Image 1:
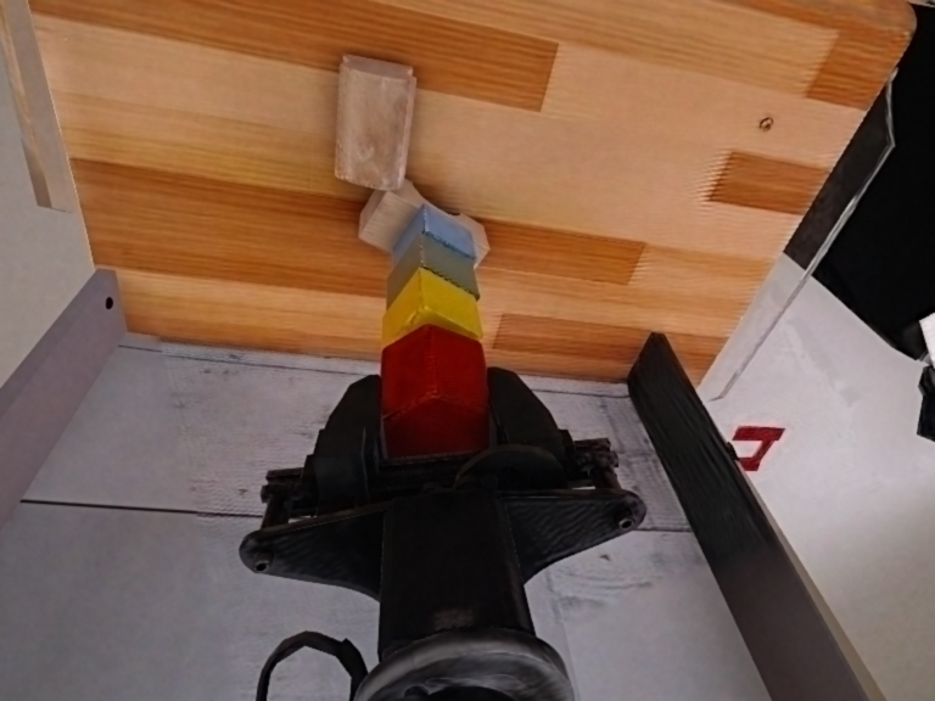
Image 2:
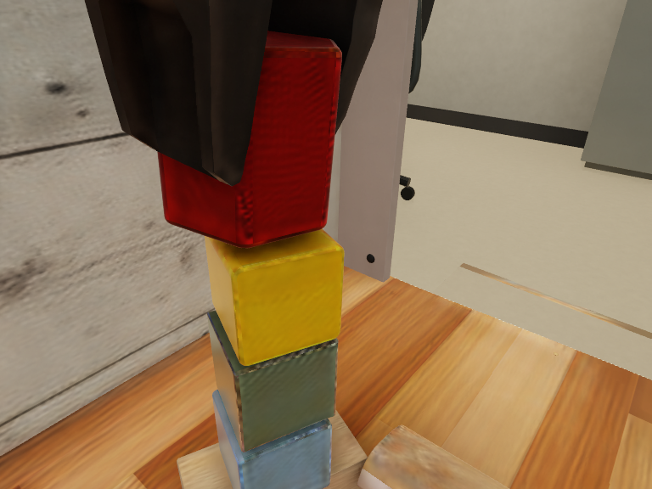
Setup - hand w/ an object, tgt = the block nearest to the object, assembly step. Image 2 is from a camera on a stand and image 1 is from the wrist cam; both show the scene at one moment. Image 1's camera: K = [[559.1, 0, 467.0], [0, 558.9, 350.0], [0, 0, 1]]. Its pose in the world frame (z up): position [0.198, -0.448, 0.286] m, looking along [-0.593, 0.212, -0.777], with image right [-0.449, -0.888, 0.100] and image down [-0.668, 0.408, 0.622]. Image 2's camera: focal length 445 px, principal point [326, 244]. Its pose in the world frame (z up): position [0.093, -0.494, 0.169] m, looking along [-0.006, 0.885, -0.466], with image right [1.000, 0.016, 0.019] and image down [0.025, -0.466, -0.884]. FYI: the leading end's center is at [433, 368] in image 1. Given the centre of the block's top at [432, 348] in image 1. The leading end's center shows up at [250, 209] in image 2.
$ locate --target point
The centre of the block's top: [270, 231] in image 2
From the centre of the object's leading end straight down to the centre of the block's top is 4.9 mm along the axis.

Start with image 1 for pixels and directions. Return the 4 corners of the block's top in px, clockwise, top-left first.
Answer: [422, 305], [484, 337], [440, 387], [380, 359]
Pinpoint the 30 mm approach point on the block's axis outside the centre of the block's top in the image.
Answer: [436, 403]
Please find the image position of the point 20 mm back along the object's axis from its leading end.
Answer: [436, 402]
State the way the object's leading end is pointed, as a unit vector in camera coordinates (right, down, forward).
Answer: [-0.09, -0.57, 0.82]
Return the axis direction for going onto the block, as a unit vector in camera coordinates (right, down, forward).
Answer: [-0.10, -0.62, 0.78]
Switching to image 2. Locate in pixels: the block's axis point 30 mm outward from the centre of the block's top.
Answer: [265, 112]
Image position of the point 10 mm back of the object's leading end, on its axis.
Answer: [250, 172]
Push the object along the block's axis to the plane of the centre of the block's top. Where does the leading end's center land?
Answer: [251, 226]
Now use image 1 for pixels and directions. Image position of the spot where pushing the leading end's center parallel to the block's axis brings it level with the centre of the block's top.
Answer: [433, 360]
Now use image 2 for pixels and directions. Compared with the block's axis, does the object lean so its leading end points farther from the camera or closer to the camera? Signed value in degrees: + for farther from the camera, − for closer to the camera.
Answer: 2
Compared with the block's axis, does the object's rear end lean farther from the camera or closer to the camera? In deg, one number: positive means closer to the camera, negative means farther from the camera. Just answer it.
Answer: 2
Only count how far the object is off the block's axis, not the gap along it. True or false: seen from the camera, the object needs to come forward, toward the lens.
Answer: True
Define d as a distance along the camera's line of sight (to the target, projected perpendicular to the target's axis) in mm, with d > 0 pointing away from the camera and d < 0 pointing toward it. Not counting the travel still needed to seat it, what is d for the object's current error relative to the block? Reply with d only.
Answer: 3.4
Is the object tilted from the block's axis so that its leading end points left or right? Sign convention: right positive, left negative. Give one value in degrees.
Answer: -3
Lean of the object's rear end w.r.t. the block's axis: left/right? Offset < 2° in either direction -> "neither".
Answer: Right
